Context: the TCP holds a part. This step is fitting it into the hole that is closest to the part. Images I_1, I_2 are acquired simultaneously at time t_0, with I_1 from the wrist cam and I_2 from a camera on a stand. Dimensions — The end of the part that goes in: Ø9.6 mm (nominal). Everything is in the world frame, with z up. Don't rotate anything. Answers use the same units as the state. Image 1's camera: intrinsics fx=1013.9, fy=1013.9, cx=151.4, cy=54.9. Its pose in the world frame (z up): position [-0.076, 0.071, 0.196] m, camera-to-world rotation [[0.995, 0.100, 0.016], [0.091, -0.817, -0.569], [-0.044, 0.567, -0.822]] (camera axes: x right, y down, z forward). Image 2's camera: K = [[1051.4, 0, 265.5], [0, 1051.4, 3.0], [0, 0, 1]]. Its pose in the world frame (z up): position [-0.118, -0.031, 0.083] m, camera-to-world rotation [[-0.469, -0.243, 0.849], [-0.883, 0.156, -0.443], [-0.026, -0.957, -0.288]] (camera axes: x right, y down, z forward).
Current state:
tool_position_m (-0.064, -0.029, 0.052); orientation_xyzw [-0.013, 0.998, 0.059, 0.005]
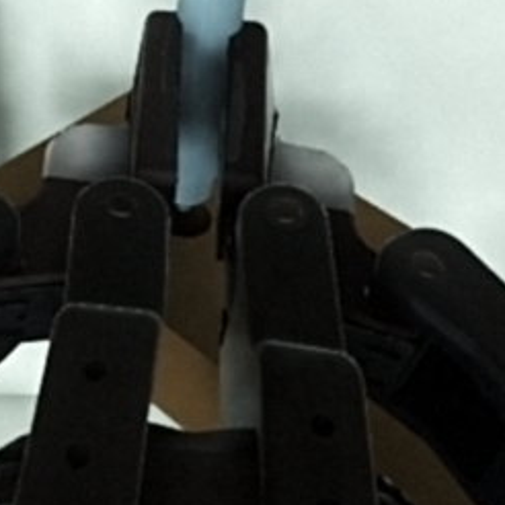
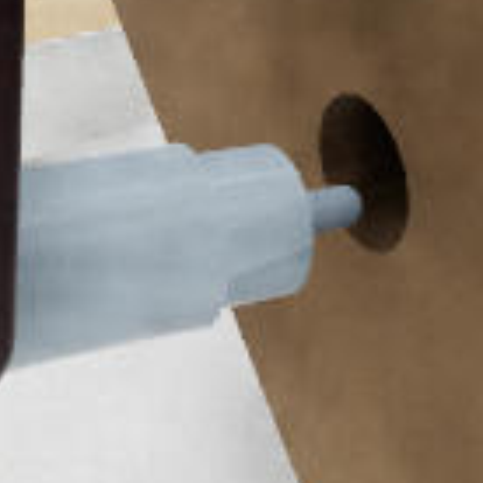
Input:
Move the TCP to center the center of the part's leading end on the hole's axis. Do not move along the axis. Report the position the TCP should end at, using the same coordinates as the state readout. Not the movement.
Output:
(-0.064, -0.029, 0.054)
